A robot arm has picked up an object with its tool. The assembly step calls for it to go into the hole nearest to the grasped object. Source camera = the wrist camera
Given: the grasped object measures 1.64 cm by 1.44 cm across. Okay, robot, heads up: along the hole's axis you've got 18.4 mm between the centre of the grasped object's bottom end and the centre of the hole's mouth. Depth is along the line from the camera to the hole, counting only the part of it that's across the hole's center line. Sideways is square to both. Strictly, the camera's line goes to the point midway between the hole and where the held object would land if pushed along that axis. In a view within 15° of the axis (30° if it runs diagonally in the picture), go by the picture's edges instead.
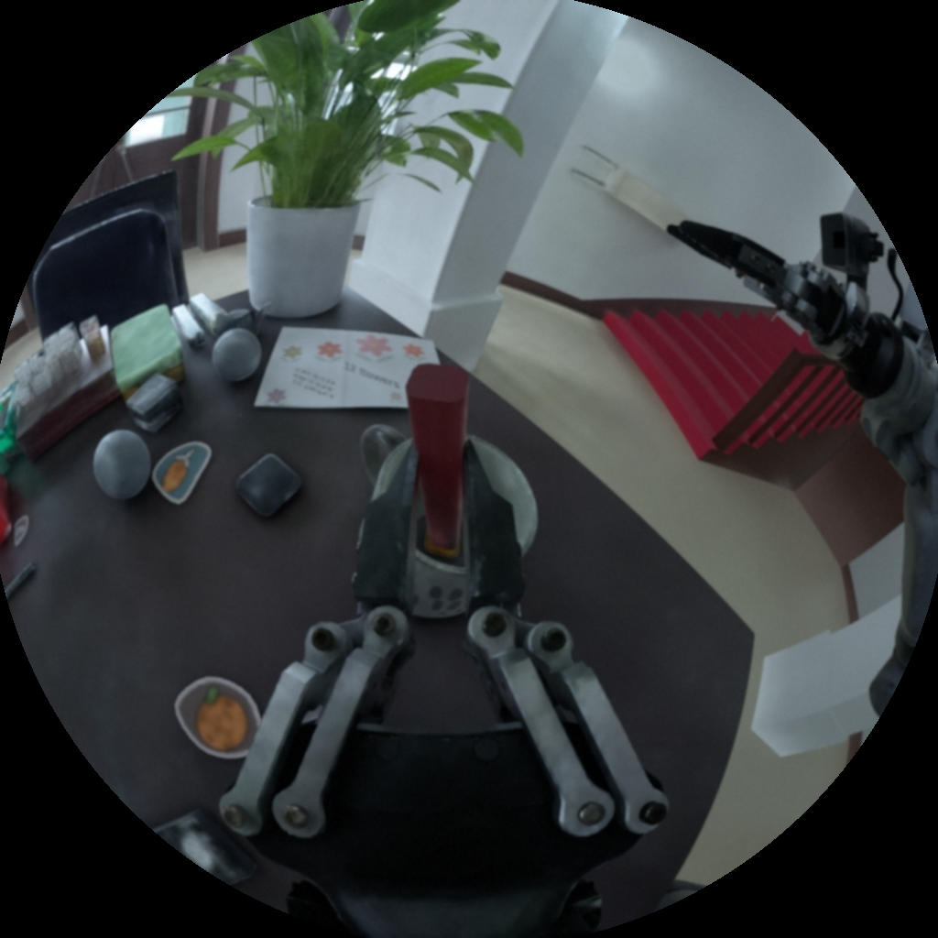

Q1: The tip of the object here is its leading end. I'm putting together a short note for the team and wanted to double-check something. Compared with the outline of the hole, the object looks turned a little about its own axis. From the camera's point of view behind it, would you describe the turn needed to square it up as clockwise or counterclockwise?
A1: Counterclockwise
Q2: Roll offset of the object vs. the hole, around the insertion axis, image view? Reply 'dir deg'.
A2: cw 4.6
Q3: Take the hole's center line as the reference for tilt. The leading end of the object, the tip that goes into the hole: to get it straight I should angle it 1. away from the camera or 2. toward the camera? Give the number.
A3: 2
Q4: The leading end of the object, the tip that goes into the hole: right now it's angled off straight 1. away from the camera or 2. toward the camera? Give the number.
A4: 1
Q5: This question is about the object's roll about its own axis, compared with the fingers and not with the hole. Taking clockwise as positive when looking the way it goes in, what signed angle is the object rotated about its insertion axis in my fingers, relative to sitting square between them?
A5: 11.8°
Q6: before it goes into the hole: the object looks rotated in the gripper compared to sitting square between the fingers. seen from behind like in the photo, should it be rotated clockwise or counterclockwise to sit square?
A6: counterclockwise
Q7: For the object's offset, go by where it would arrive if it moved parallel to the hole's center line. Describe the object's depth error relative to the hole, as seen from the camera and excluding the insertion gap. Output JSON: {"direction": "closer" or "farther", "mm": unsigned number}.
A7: {"direction": "closer", "mm": 7.5}
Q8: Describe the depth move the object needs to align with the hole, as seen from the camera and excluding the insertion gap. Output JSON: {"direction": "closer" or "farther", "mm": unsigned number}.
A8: {"direction": "farther", "mm": 7.5}
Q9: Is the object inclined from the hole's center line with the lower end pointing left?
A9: no
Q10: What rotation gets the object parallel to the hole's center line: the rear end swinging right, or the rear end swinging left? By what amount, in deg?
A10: right, 11.4 degrees
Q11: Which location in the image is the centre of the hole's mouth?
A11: (443, 540)
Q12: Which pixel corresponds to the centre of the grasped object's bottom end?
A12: (444, 537)
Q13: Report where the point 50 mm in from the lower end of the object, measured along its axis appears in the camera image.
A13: (442, 499)
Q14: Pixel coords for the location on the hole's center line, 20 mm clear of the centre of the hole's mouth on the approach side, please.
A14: (451, 527)
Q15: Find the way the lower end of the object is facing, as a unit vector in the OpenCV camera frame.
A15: [-0.05, 0.53, 0.85]
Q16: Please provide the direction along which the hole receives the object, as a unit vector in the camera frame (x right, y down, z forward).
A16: [-0.32, 0.59, 0.75]
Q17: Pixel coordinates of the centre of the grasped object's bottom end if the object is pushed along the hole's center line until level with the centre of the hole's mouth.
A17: (437, 549)
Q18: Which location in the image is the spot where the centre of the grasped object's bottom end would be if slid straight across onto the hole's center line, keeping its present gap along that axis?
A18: (450, 528)
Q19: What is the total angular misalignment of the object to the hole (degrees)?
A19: 17.2 degrees
